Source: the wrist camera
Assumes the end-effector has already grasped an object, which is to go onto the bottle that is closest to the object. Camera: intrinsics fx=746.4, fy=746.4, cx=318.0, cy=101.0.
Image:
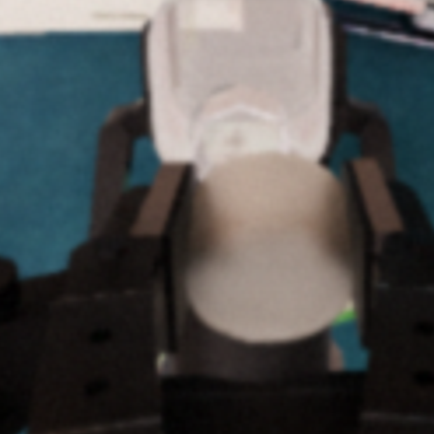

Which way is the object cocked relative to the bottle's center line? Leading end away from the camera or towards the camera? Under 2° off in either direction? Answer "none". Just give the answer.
towards
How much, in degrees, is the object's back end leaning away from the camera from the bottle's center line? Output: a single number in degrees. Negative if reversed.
18
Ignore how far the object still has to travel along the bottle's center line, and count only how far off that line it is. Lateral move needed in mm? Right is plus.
-6.5 mm
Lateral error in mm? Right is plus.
6.5 mm
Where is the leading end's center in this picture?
[270, 212]
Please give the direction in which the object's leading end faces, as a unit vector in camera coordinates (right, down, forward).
[-0.05, -0.58, 0.82]
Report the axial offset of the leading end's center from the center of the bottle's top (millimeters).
32.5
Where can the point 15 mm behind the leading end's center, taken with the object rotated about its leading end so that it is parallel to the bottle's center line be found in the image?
[271, 247]
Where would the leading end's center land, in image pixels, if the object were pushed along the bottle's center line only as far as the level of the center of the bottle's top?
[268, 154]
